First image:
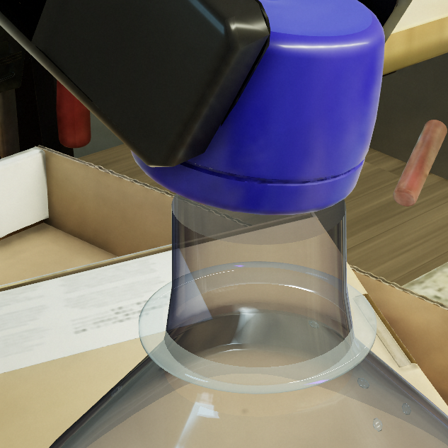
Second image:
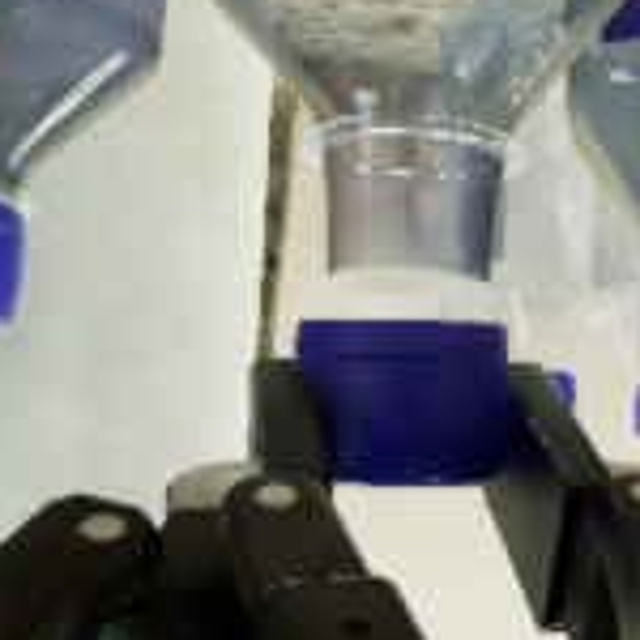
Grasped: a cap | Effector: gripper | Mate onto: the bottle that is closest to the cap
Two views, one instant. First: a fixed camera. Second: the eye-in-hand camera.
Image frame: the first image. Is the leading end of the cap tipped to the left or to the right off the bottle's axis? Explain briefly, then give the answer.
Leading end at [245, 163]
20 mm back along its center line: [266, 12]
If it were straight, that would be at [243, 9]
The difference has a component of 23.1 px to the right
At about 8.5 px/mm, that's 23.1 / 8.5 = 2.7 mm
Its rear end leans asin(2.7 / 20) = 8° that way, so its leading end points to the left
So: left
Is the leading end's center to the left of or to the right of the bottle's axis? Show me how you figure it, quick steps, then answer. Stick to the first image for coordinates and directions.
Leading end at [245, 163], bottle at [259, 203]
Gap along the axis ≈ 5.6 mm
Pushed straight on, it lands at [246, 202]
Its miss has a component of 13.1 px to the left
Scale that way ≈ 7.67 px/mm
Offset = 13.1 / 7.67 = 1.7 mm
So: left
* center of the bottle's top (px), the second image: [407, 283]
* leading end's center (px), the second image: [401, 320]
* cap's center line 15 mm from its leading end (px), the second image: [400, 429]
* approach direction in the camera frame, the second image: [0.07, -1.00, -0.01]
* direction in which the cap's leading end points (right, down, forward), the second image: [0.00, -0.99, -0.13]
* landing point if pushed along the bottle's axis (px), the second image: [403, 280]
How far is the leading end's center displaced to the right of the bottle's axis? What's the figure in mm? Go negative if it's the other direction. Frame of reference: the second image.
-0.5
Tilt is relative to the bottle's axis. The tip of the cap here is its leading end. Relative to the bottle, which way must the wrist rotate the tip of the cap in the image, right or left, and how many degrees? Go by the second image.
Right, 3 degrees
